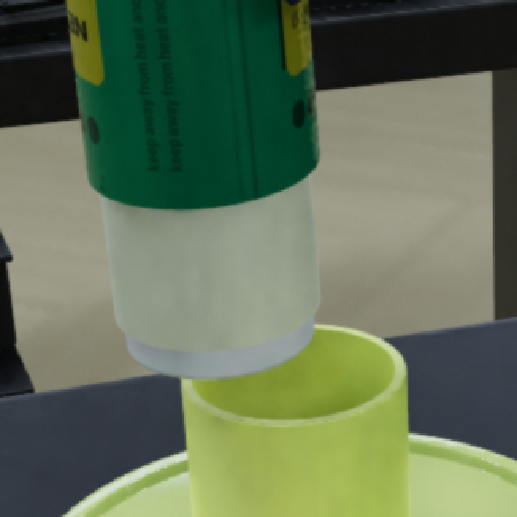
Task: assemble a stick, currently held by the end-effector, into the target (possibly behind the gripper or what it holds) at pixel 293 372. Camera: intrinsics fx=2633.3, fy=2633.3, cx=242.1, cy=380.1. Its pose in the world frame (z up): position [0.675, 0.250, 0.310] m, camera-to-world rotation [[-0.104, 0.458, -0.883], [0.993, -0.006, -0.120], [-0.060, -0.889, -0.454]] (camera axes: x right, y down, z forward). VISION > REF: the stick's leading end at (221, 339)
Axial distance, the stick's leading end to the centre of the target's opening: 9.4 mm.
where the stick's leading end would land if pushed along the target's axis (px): (225, 403)
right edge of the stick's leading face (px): (315, 331)
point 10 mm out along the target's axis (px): (289, 306)
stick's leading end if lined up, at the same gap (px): (289, 310)
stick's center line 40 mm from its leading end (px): (192, 52)

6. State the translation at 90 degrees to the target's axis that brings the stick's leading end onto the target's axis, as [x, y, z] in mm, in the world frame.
[-8.7, 8.3, 0.0]

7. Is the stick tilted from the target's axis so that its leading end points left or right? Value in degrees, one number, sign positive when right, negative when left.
1

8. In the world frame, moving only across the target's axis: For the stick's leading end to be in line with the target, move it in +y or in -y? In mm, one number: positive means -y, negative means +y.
-8.3

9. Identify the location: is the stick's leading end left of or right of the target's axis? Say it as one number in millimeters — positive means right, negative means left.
-9.4

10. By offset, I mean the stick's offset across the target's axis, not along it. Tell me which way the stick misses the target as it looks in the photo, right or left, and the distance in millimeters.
Left, 9.4 millimeters

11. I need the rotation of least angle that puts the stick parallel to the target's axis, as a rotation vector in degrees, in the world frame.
[-2, 0, 0]

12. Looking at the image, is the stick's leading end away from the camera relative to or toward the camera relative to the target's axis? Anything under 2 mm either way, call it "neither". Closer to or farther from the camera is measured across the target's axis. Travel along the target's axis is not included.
toward

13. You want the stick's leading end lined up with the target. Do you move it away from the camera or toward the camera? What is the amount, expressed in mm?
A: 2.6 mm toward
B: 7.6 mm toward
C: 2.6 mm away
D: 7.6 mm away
D

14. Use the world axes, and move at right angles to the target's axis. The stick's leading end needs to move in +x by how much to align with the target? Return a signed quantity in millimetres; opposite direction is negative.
-8.7
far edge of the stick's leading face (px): (219, 300)

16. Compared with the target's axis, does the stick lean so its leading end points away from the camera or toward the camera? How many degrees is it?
0°
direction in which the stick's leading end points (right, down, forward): [0.09, 0.89, 0.45]
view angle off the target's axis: 63°
